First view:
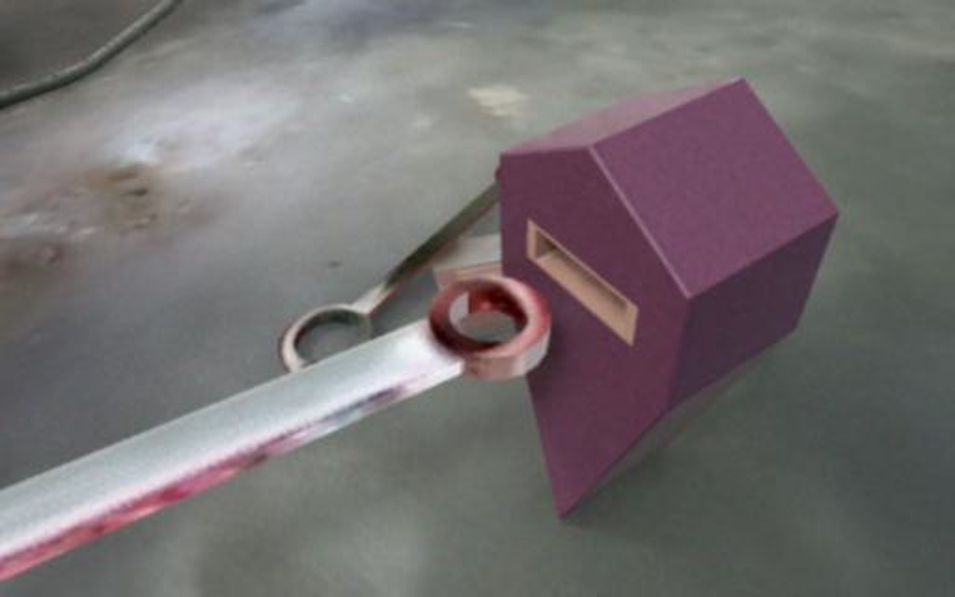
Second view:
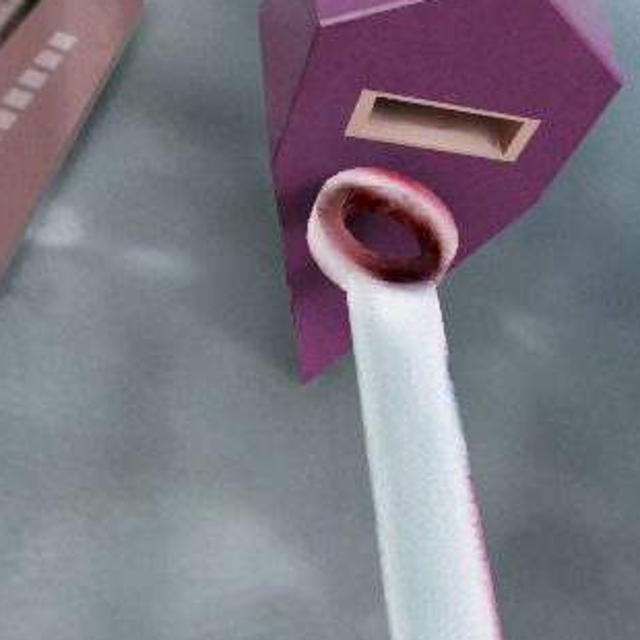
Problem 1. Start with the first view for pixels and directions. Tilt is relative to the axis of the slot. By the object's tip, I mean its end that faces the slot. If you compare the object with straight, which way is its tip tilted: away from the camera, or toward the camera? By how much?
Away from the camera, 3 degrees
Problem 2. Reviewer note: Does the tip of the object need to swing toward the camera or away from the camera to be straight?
The tip needs to swing 3° toward the camera.
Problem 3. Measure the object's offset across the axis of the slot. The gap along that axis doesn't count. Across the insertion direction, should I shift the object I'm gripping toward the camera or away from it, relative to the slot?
I should shift it toward the camera.
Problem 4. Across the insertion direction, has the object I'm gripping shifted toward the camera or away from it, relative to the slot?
It has shifted away from the camera.
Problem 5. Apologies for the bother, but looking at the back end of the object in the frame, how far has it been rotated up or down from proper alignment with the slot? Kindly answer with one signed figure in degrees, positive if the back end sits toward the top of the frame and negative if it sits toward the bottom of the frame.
+4°
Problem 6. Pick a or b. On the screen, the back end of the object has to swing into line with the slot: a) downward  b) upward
a
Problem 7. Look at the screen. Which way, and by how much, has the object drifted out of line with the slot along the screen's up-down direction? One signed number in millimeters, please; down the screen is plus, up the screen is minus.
+0.6 mm
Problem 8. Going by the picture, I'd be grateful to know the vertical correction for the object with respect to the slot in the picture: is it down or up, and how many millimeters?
Up, 0.6 mm
